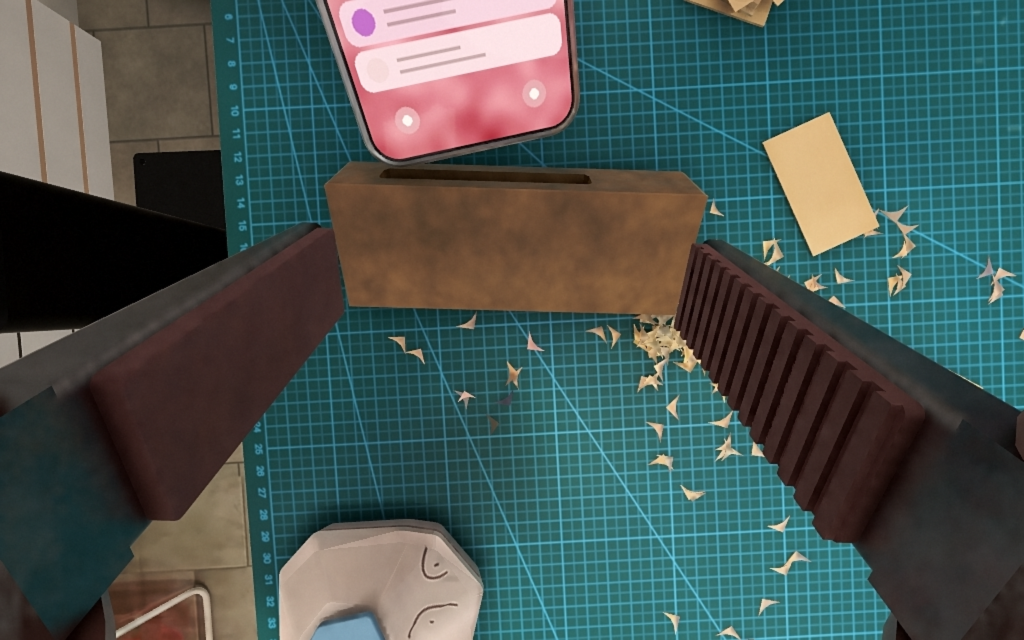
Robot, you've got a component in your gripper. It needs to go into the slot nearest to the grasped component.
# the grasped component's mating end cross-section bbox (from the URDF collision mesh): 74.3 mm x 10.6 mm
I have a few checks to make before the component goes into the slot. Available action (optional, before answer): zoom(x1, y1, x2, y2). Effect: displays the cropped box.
zoom(240, 0, 710, 470)
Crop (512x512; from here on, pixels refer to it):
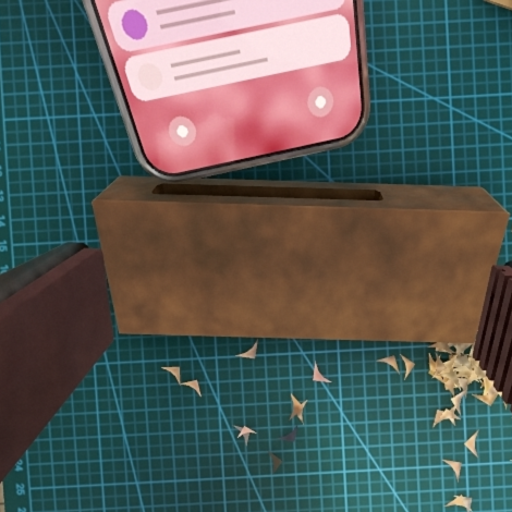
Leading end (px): (259, 162)
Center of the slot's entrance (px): (268, 191)
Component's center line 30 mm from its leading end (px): (238, 57)
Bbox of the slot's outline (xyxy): [149, 183, 384, 200]
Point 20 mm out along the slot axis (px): (268, 126)
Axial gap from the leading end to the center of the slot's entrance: 8.6 mm
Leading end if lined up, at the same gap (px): (268, 165)
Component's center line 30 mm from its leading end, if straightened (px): (258, 55)
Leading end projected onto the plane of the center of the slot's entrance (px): (259, 189)

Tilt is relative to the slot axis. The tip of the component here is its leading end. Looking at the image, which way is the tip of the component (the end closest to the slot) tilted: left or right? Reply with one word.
right

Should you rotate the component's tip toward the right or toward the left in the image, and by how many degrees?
Toward the left, 11°

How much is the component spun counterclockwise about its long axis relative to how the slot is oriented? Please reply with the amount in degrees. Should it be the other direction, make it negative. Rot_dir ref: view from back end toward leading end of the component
10

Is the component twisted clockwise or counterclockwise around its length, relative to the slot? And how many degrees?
Counterclockwise, 10 deg

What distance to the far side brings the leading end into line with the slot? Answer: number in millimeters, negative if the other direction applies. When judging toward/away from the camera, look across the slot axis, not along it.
-2.6
